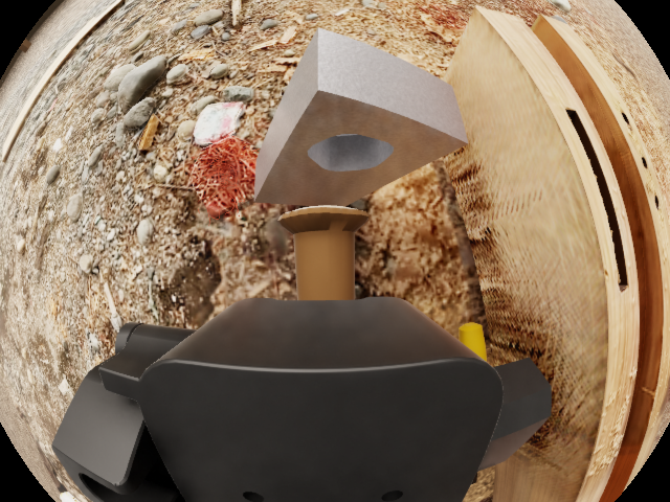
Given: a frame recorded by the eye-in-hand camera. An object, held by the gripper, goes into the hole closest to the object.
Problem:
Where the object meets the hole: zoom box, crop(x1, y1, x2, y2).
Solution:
crop(170, 60, 460, 350)
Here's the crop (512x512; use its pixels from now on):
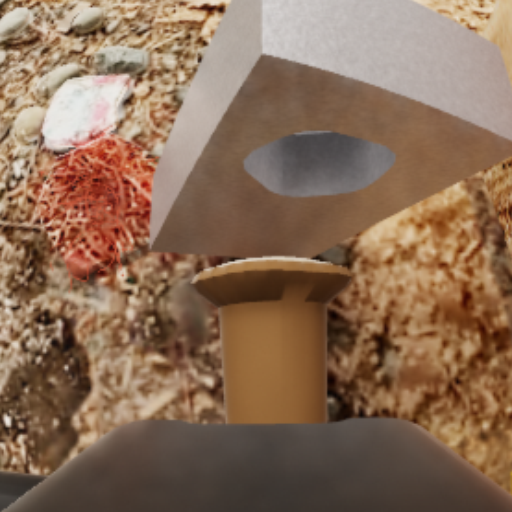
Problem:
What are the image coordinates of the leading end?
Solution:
(271, 264)
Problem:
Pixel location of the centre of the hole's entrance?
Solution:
(319, 168)
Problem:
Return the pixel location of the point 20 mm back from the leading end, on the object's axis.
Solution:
(273, 323)
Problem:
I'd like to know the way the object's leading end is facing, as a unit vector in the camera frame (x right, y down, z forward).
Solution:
[-0.04, -1.00, 0.04]
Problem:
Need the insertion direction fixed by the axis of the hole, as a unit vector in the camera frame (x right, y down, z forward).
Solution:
[-0.03, -0.99, 0.10]
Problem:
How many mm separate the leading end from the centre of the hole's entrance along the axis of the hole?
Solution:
36.1 mm
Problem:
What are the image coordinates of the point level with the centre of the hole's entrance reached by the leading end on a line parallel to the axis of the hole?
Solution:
(269, 169)
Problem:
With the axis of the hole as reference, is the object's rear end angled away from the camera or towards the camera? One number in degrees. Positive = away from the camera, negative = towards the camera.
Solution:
3
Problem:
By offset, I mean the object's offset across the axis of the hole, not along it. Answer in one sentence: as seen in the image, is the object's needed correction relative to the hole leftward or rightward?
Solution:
Its needed correction is rightward.
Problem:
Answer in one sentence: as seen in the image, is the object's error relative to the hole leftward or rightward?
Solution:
Its error is leftward.
